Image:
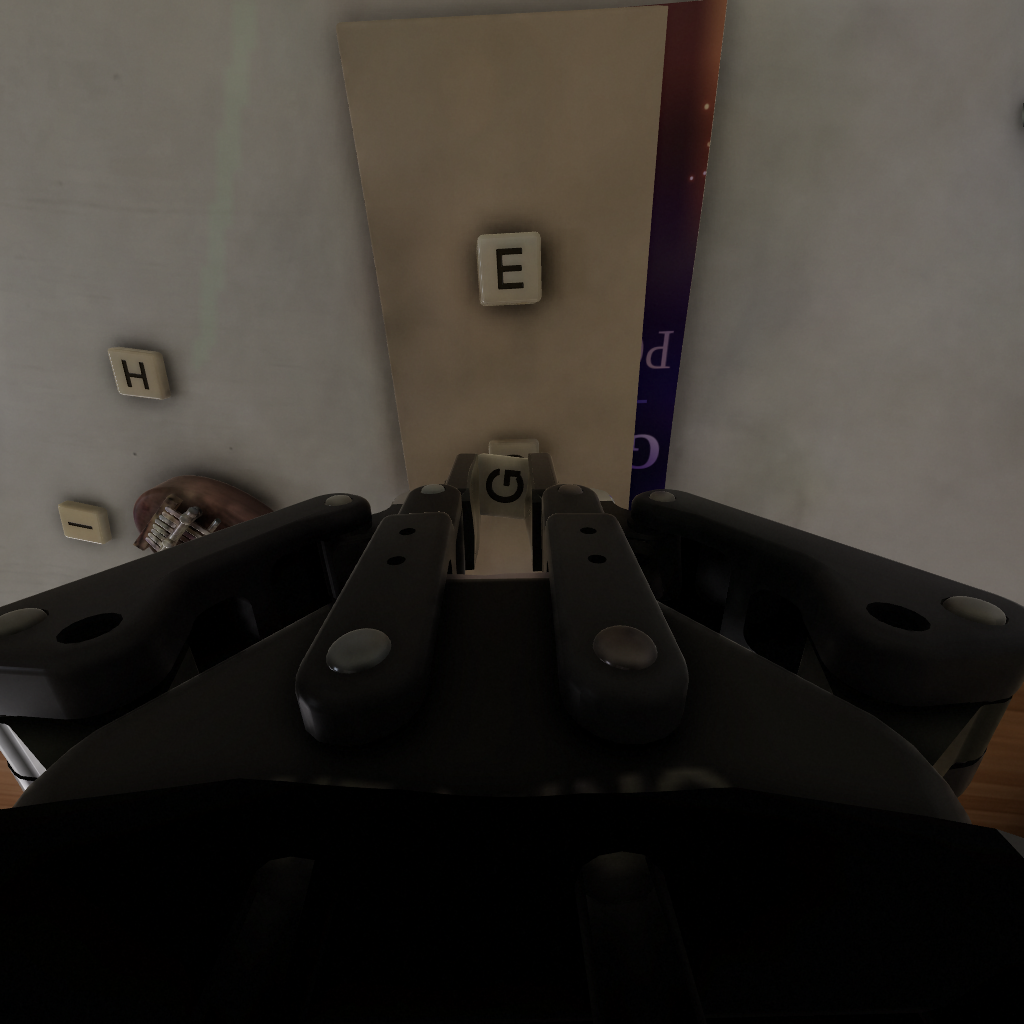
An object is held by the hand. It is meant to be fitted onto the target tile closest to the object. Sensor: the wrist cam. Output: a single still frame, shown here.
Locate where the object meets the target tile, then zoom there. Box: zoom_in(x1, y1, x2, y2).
zoom_in(430, 380, 600, 550)
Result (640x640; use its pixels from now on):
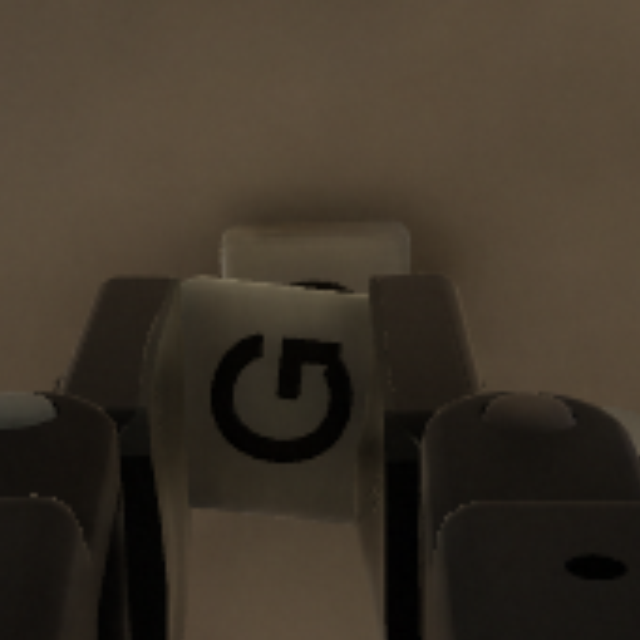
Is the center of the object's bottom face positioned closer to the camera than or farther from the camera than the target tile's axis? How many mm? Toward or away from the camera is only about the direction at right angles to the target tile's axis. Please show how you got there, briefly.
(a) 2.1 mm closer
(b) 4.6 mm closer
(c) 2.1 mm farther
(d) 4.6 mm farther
Leading end at [283, 399], target tile at [317, 325]
Gap along the axis ≈ 29.8 mm
Pushed straight on, it lands at [292, 281]
Its miss has a component of 42.3 px closer to the camera
Scale that way ≈ 9.25 px/mm
Offset = 42.3 / 9.25 = 4.6 mm
=> b
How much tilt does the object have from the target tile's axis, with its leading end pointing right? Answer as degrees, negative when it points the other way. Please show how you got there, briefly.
Leading end at [283, 399]
10 mm back along its center line: [281, 409]
If it were straight, that would be at [279, 449]
The difference has a component of 0.0 px left
At about 12.46 px/mm, that's 0.0 / 12.46 = 0.0 mm
Its rear end leans asin(0.0 / 10) = 0° that way
=> 0
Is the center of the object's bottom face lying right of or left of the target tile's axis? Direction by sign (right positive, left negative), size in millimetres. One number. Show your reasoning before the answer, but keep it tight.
Leading end at [283, 399], target tile at [317, 325]
Gap along the axis ≈ 29.8 mm
Pushed straight on, it lands at [292, 281]
Its miss has a component of 27.7 px left
Scale that way ≈ 9.81 px/mm
Offset = 27.7 / 9.81 = 2.8 mm
=> -2.8
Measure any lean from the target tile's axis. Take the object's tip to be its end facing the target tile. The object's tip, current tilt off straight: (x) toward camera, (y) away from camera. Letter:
y
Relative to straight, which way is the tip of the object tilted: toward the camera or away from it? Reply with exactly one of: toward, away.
away
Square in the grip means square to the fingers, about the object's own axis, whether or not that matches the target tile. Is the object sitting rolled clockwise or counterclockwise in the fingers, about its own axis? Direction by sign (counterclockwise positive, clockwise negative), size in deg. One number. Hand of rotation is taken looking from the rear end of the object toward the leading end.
-8
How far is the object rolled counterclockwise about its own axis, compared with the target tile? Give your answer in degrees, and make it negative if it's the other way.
-8
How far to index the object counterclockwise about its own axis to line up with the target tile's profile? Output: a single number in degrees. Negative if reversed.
8
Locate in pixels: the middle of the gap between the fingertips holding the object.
[283, 391]
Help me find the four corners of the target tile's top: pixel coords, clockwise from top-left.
[217, 236], [411, 231], [412, 409], [228, 414]
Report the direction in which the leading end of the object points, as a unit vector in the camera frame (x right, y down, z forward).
[0.00, -0.14, 0.99]
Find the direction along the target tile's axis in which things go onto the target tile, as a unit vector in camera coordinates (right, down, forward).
[0.02, -0.45, 0.89]
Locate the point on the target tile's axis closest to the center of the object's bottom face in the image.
[313, 449]
